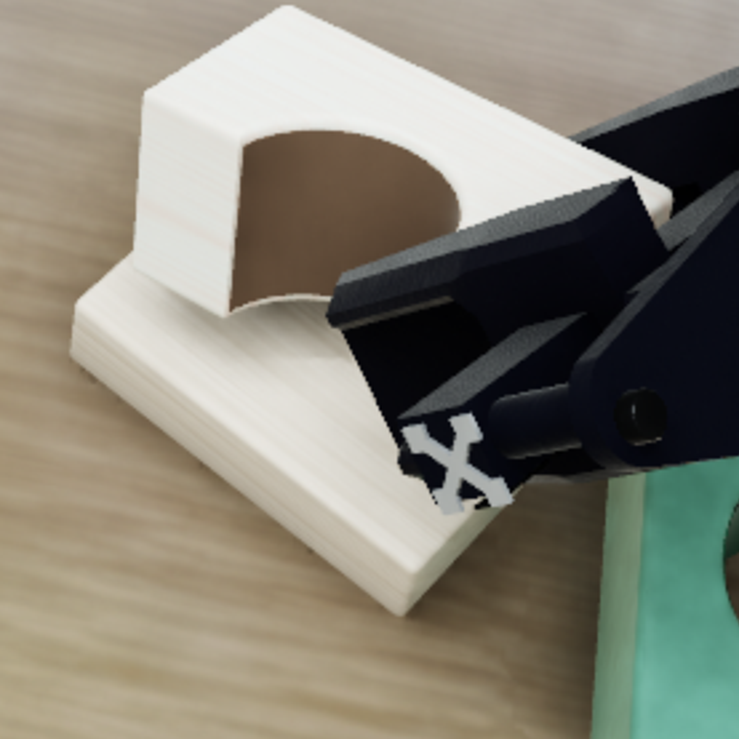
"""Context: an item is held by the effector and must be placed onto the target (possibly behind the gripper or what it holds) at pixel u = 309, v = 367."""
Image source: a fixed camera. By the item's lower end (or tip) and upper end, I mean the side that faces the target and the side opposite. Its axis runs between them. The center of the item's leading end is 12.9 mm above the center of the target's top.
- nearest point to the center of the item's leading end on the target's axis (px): [322, 315]
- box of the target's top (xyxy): [69, 175, 549, 575]
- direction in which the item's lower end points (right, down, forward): [-0.12, 0.80, 0.59]
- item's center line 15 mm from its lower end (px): [398, 228]
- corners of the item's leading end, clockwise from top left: [132, 273], [269, 179], [642, 372], [518, 484]

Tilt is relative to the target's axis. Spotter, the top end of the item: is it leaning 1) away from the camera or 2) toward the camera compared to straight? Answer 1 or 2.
1

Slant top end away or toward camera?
toward
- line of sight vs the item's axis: 51.8°

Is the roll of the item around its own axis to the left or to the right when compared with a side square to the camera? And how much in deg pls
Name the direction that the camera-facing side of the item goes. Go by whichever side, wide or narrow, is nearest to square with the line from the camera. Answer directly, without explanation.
31.3° left

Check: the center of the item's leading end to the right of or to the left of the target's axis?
right

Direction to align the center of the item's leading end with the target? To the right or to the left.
left
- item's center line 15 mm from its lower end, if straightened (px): [404, 258]
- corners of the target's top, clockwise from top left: [69, 302], [210, 175], [549, 432], [416, 575]
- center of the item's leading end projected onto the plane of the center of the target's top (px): [371, 375]
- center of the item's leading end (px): [386, 322]

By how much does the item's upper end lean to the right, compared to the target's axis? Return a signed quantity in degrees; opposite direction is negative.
-6.0

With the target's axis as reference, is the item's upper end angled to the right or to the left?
left
